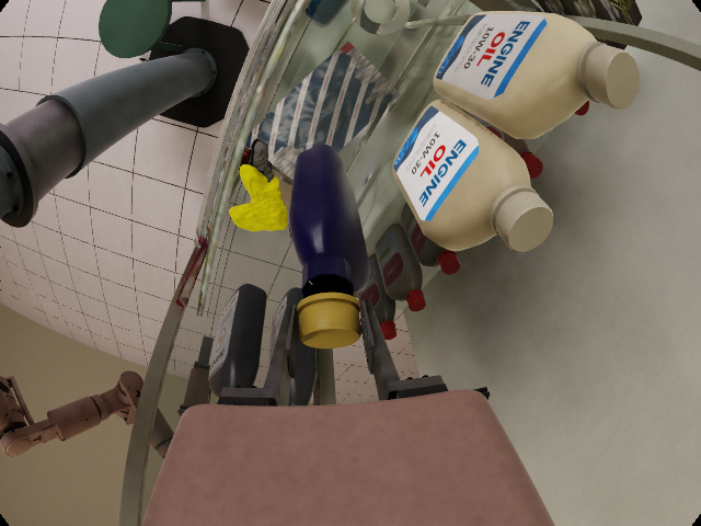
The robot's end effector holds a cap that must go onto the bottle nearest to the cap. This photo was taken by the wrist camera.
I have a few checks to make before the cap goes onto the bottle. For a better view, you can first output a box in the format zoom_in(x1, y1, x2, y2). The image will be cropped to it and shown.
zoom_in(300, 240, 430, 370)
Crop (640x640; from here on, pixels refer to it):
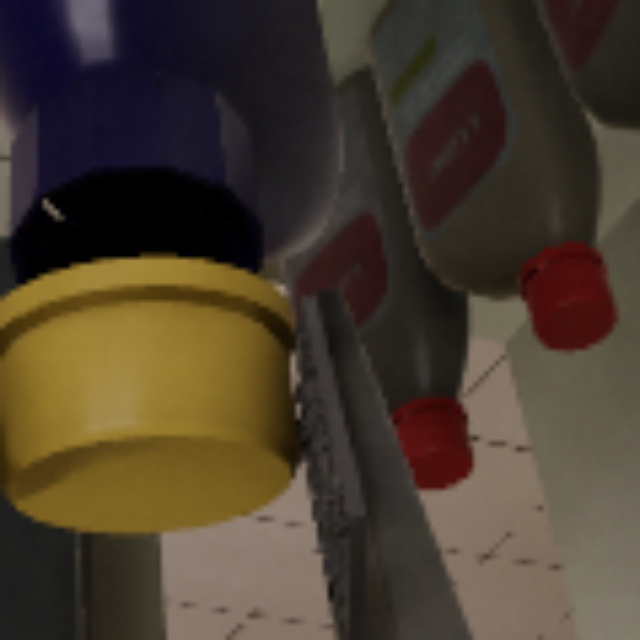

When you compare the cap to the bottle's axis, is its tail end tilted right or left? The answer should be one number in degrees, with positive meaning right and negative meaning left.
0

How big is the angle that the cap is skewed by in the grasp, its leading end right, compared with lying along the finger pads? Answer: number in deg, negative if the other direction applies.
0

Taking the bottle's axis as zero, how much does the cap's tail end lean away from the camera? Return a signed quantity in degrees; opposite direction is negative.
+13

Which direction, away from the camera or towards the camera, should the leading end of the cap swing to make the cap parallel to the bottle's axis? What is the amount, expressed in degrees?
away, 13°
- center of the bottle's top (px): (136, 255)
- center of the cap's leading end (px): (139, 331)
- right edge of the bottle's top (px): (264, 248)
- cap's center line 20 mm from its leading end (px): (147, 458)
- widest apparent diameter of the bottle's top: 254 px
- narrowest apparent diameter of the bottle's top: 169 px
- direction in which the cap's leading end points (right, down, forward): [-0.09, -0.82, 0.56]
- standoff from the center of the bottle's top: 15.0 mm
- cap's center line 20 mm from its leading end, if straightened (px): (146, 442)
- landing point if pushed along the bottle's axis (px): (135, 256)
